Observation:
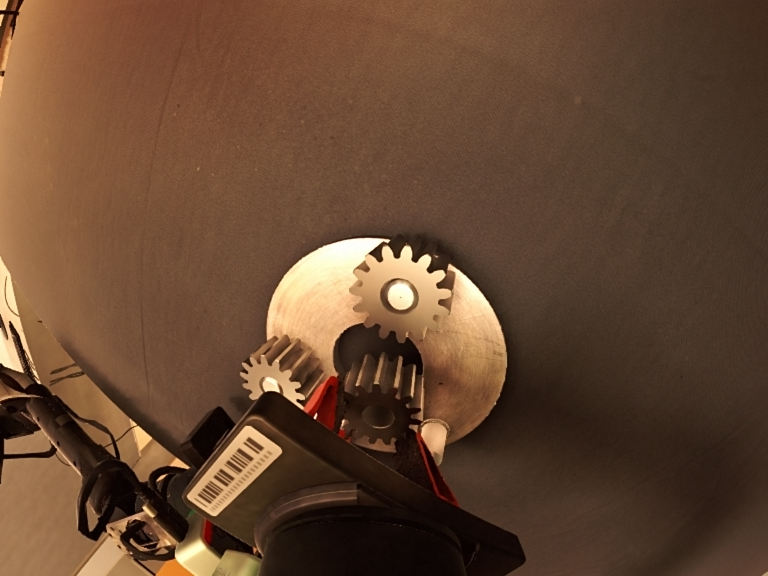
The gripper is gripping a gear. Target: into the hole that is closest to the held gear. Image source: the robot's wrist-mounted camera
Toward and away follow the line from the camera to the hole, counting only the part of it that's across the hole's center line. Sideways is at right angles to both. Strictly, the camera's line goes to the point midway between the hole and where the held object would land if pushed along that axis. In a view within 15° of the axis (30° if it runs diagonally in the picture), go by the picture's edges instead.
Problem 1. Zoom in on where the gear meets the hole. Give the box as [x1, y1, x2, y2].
[330, 260, 520, 450]
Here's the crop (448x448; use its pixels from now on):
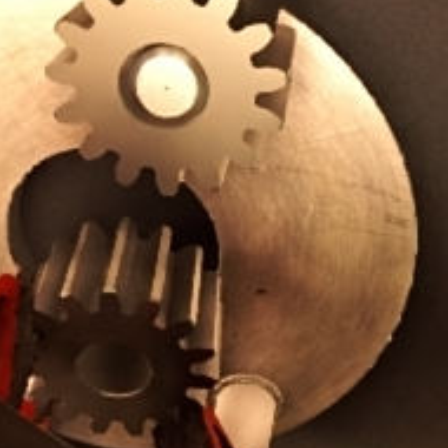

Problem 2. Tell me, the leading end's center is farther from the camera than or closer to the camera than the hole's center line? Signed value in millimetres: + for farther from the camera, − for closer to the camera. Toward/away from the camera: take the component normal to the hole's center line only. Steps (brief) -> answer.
Leading end at [129, 293], hole at [109, 247]
Gap along the axis ≈ 4.9 mm
Pushed straight in, it lands at [134, 281]
Its miss has a component of 20.7 px farther from the camera
Scale that way ≈ 3.43 px/mm
Offset = 20.7 / 3.43 = 6.0 mm
Final answer: 6.0

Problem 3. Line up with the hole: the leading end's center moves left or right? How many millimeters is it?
8.6 mm left

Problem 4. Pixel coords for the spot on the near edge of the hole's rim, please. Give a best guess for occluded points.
[148, 159]

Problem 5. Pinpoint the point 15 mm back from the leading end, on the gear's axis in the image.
[120, 337]

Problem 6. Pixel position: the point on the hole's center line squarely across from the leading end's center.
[103, 259]

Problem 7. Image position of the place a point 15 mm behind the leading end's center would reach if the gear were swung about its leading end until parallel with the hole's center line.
[112, 334]
